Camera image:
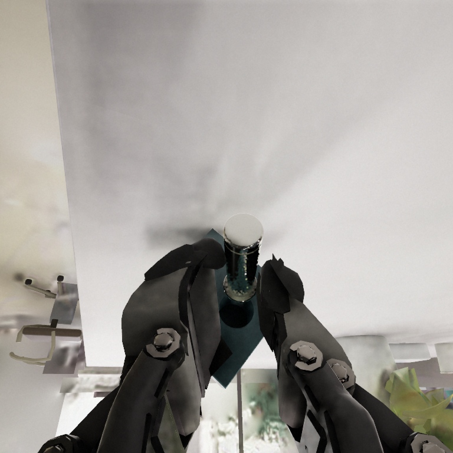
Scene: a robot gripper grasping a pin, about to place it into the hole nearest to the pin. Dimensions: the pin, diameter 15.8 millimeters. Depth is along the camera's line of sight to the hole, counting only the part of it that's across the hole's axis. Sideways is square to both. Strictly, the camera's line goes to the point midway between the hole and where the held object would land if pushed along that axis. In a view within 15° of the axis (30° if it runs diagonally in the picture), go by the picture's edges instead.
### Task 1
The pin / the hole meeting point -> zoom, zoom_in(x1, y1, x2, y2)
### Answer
zoom_in(190, 260, 310, 380)
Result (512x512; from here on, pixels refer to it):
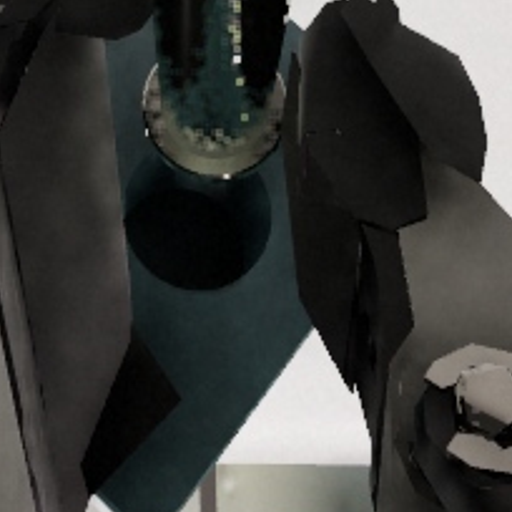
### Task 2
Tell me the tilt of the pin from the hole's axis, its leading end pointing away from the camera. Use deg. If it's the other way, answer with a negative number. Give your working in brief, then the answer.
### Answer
Leading end at (214, 111)
30 mm back along its center line: (219, 16)
If it were straight, that would be at (252, 9)
The difference has a component of 18.5 px toward the camera
At about 10.46 px/mm, that's 18.5 / 10.46 = 1.8 mm
Its tail end leans asin(1.8 / 30) = 3° that way, so its leading end points away from the camera
So: 3
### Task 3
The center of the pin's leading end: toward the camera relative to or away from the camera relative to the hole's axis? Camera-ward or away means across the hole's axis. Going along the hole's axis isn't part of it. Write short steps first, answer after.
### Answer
Leading end at (214, 111), hole at (197, 211)
Gap along the axis ≈ 17.2 mm
Pushed straight in, it lands at (199, 154)
Its miss has a component of 53.3 px away from the camera
Scale that way ≈ 8.17 px/mm
Offset = 53.3 / 8.17 = 6.5 mm
So: away
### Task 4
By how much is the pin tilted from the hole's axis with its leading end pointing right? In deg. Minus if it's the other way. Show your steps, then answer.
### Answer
Leading end at (214, 111)
30 mm back along its center line: (219, 16)
If it were straight, that would be at (252, 9)
The difference has a component of 27.9 px left
At about 11.36 px/mm, that's 27.9 / 11.36 = 2.5 mm
Its tail end leans asin(2.5 / 30) = 5° that way, so its leading end points right
So: 5
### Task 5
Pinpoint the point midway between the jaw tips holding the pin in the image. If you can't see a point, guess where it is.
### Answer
(212, 57)
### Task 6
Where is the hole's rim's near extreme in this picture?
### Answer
(168, 284)
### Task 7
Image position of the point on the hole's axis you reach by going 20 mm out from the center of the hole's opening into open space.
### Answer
(216, 168)
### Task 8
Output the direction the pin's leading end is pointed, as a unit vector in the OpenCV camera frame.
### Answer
[0.03, 0.47, 0.88]
